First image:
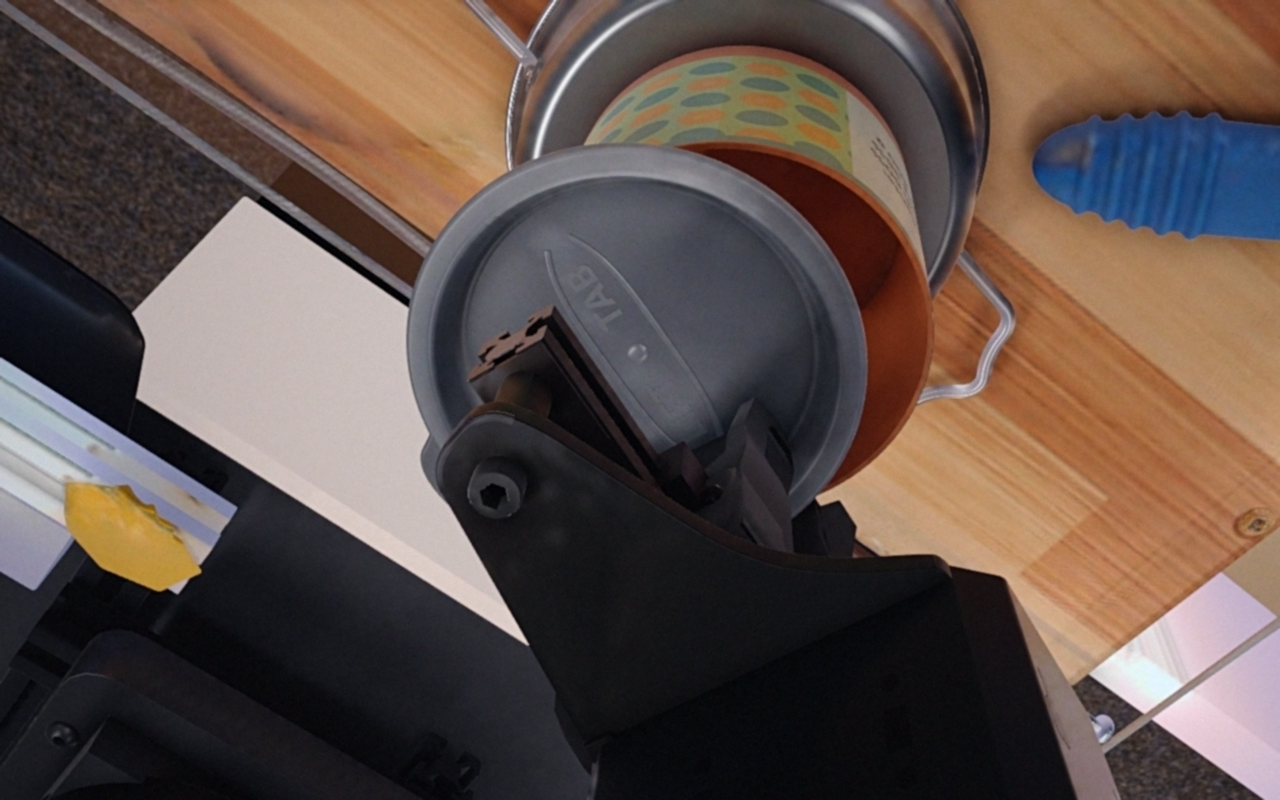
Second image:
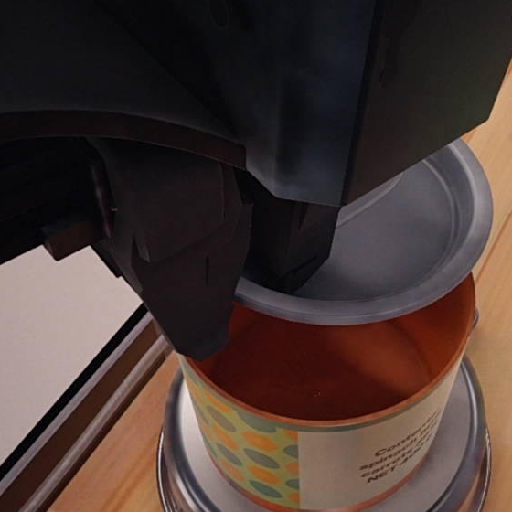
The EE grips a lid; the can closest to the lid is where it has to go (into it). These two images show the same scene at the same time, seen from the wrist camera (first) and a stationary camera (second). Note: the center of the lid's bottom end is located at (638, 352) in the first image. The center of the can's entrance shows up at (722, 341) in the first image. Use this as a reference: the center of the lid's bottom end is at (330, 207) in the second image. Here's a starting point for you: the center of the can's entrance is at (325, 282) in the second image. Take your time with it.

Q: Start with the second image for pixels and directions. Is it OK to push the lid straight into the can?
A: Not yet. Tilt the lid's tail end 3.1 degrees to the near side, pivoting on its leading end. Move the lid 12.3 mm to the near side. Then push it straight in.
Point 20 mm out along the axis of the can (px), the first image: (718, 407)
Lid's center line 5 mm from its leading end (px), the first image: (633, 367)
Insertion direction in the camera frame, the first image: [0.09, -0.49, 0.87]
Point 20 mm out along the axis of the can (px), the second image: (327, 221)
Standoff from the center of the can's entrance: 9.6 mm
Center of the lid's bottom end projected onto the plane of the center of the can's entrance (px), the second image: (329, 236)
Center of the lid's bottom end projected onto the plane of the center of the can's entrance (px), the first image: (644, 323)
